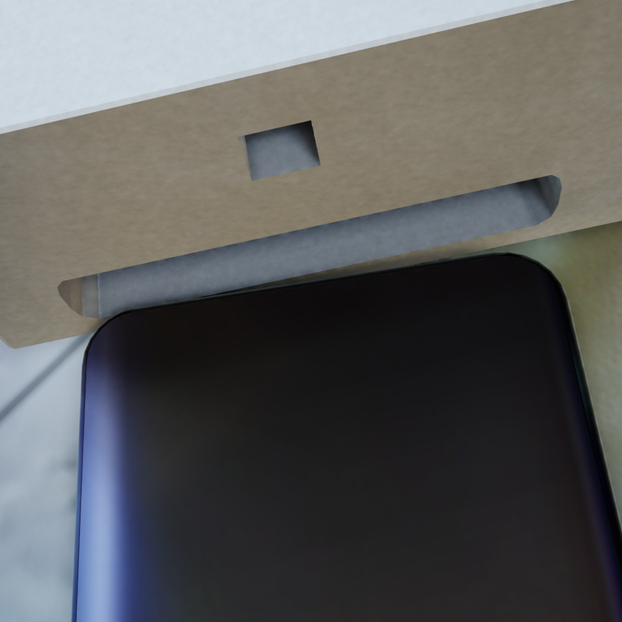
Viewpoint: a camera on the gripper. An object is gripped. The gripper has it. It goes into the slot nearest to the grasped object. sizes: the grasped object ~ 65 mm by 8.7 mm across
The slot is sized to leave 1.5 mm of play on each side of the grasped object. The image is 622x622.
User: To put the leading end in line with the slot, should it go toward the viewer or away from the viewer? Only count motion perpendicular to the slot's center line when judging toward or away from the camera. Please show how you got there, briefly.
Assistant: Leading end at (311, 287), slot at (307, 252)
Gap along the axis ≈ 3.0 mm
Pushed straight in, it lands at (307, 269)
Its miss has a component of 16.8 px away from the viewer
Scale that way ≈ 3.76 px/mm
Offset = 16.8 / 3.76 = 4.5 mm
=> toward
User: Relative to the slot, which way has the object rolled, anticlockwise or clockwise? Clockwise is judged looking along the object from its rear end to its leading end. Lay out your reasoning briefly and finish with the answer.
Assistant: Across its leading end, its midline runs from (113, 317) to (526, 255)
Matched to the slot, that would run from (109, 313) to (525, 260)
So it's rolled about 3° anticlockwise
=> anticlockwise
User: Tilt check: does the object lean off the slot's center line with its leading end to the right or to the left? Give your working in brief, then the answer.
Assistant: Leading end at (311, 287)
30 mm back along its center line: (330, 509)
If it were straight, that would be at (352, 502)
The difference has a component of 22.7 px to the left
At about 8.28 px/mm, that's 22.7 / 8.28 = 2.7 mm
Its rear end leans asin(2.7 / 30) = 5° that way, so its leading end points to the right
=> right
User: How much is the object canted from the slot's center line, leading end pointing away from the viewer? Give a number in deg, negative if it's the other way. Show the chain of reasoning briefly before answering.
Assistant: If it were straight, the object would be seen about 61° from end-on
It's seen about 65° from end-on
Its rear end leans 65 - 61 = 4° away from the viewer, so its leading end points toward the viewer
=> -4
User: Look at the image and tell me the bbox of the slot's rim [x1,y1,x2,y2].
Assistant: [51, 171, 565, 322]
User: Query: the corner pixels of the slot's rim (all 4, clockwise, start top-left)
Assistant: (51, 283), (565, 171), (554, 221), (82, 322)
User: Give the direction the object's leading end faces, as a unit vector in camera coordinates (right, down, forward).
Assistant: [-0.06, -0.89, 0.44]
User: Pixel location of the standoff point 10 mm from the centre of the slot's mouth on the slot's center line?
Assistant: (319, 316)
